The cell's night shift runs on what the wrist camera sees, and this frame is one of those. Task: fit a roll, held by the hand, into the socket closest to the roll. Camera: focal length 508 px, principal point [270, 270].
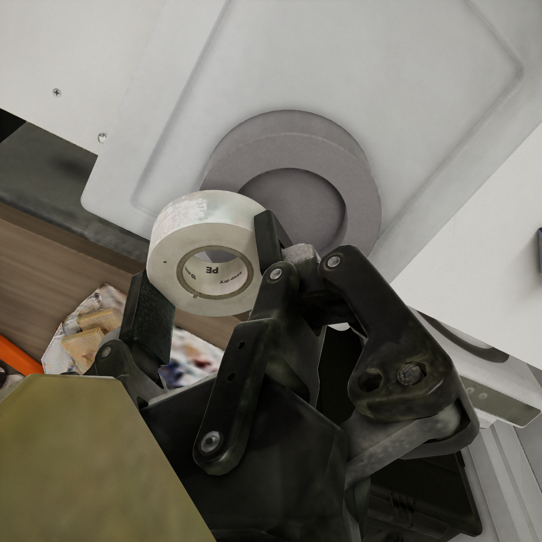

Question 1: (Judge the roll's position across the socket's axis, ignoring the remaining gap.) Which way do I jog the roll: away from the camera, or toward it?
away
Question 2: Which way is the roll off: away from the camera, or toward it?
toward
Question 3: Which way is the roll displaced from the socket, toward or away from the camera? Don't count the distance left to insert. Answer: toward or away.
toward
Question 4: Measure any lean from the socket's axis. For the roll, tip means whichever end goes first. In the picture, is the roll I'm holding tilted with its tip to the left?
Yes
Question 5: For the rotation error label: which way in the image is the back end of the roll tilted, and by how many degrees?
Right, 5°
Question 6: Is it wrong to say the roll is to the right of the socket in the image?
Yes
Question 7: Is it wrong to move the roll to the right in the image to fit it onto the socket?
No
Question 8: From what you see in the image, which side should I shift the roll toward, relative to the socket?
The right
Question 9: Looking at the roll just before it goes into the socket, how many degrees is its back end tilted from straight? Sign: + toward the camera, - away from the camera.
-9°
